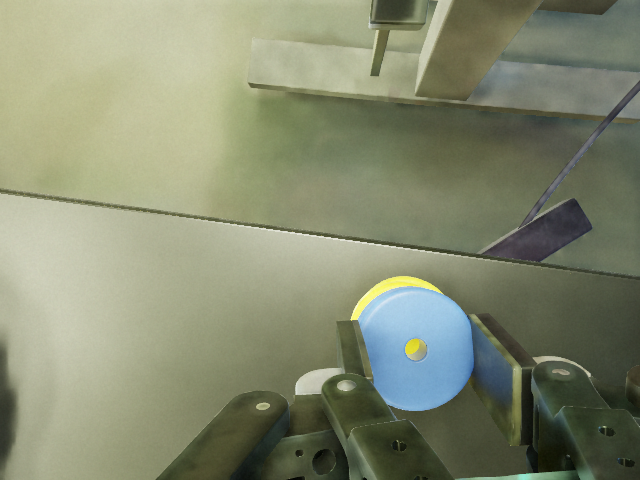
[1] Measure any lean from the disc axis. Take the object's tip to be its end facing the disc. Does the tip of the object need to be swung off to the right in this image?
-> Yes.

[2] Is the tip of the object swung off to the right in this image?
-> No.
